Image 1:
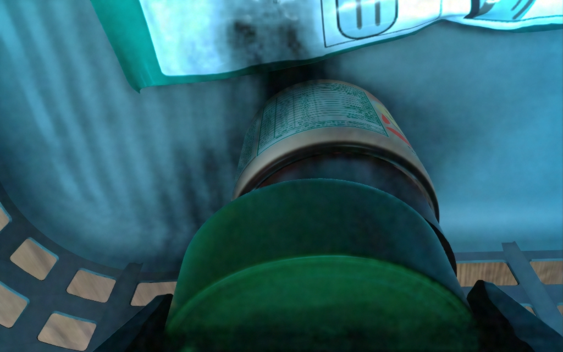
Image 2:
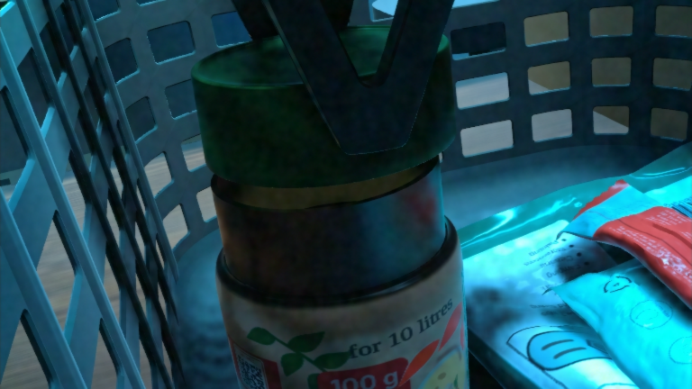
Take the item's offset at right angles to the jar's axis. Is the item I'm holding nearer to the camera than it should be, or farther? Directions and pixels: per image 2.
It's farther than it should be.
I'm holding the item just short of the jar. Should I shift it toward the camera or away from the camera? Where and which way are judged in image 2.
I should shift it toward the camera.
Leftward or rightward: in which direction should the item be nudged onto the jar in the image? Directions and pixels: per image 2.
Leftward
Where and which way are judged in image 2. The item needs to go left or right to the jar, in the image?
Left
